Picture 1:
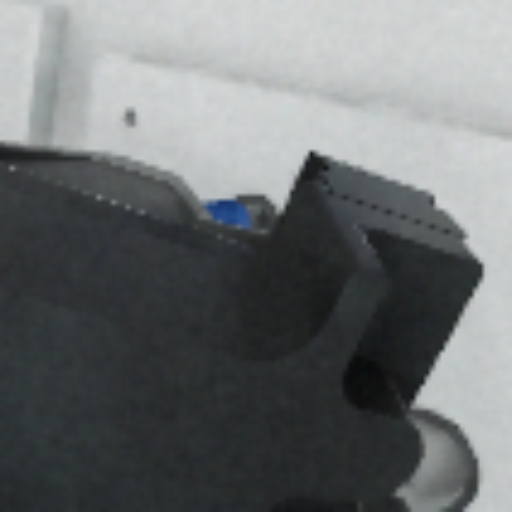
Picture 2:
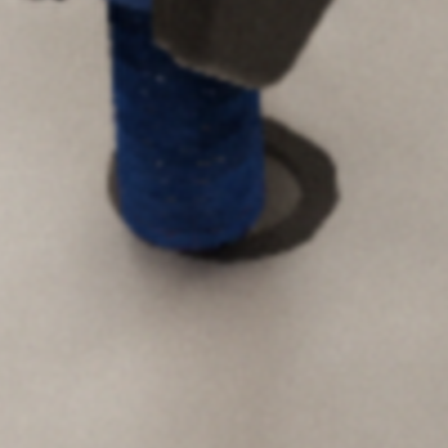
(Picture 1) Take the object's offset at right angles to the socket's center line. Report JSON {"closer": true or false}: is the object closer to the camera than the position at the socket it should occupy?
{"closer": false}
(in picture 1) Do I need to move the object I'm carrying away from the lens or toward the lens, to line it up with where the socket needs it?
I need to move it toward the lens.
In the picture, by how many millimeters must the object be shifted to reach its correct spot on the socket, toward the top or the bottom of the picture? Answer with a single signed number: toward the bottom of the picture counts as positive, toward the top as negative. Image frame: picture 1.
+2 mm
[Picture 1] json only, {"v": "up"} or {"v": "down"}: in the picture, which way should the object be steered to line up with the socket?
{"v": "down"}
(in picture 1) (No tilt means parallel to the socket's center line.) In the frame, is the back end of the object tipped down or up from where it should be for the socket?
up
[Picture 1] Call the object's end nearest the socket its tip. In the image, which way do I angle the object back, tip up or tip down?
Tip up
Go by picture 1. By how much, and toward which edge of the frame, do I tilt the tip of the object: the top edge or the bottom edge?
4° toward the top edge
